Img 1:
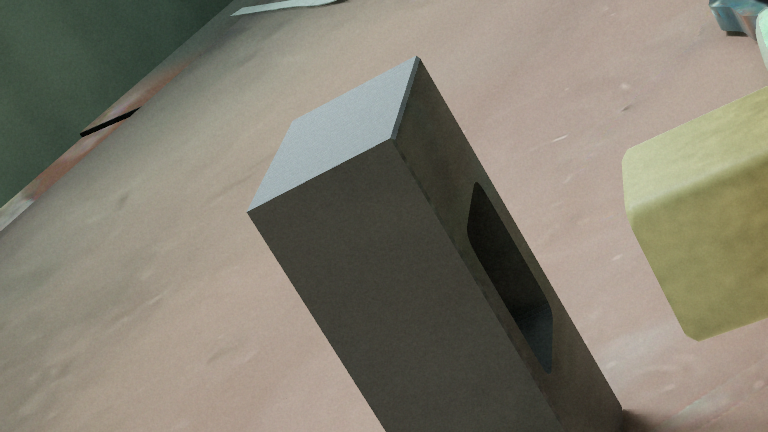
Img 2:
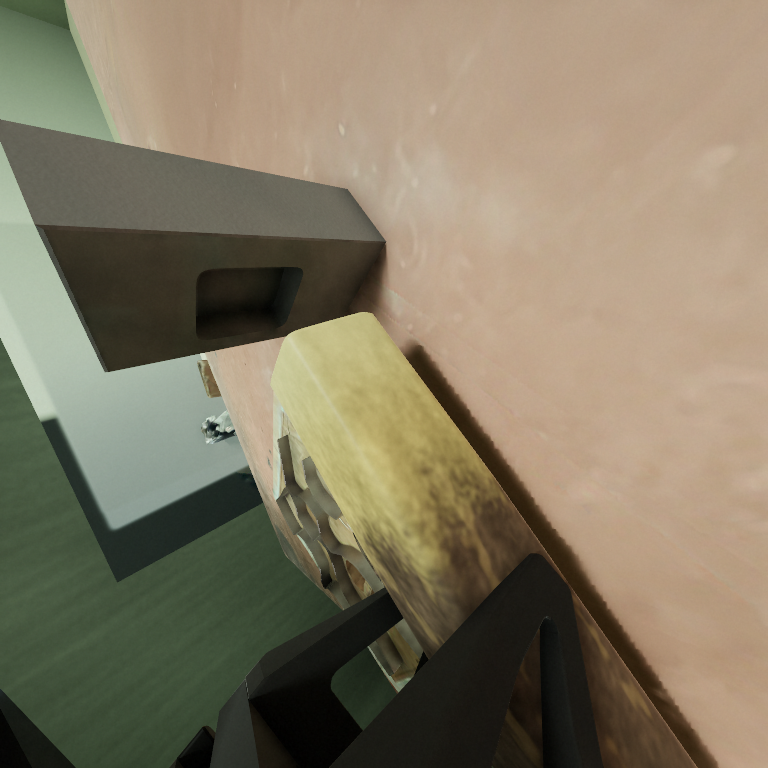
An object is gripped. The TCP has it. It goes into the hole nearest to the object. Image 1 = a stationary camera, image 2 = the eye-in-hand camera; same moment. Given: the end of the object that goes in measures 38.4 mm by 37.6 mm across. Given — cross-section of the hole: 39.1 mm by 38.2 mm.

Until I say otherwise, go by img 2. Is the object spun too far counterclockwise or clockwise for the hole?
Counterclockwise

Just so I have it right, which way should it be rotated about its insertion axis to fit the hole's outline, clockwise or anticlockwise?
Clockwise

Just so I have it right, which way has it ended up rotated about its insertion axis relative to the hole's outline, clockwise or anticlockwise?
Anticlockwise

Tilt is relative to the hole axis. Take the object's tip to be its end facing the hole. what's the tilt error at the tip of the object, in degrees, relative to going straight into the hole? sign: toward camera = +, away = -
+3°

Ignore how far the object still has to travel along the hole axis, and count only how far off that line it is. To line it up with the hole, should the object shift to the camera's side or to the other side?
the other side

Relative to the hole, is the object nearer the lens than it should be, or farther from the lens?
Nearer

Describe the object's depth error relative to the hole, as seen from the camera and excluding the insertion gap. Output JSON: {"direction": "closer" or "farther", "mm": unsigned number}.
{"direction": "closer", "mm": 1}

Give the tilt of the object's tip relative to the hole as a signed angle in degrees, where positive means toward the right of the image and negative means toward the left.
-2°

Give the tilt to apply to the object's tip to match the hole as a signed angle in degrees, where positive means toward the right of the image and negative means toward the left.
+2°

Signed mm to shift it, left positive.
14 mm

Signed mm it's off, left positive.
-14 mm
